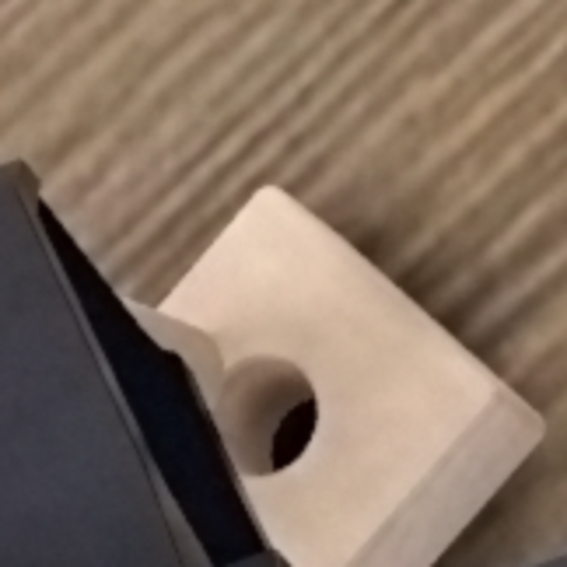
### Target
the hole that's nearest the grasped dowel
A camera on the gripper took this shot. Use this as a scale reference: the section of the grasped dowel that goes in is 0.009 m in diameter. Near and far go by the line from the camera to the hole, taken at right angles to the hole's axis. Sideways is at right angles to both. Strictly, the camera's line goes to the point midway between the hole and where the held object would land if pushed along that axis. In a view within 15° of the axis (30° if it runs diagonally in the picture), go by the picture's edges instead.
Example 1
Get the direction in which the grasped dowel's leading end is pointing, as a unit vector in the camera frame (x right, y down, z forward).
[0.31, 0.25, 0.92]
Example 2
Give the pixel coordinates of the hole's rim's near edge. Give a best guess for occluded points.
(307, 441)
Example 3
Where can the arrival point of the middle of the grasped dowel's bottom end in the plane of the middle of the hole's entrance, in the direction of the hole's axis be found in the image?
(197, 389)
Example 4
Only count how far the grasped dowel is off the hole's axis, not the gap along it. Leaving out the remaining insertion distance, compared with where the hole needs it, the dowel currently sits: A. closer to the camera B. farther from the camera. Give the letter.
B
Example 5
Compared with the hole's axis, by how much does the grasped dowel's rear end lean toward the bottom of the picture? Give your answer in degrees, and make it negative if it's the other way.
4
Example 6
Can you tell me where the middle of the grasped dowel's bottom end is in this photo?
(174, 377)
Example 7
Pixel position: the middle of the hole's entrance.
(258, 414)
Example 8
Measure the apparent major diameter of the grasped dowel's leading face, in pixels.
111 px
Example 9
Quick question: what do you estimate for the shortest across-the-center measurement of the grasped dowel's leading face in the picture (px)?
99 px
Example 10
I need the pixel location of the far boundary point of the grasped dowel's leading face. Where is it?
(131, 353)
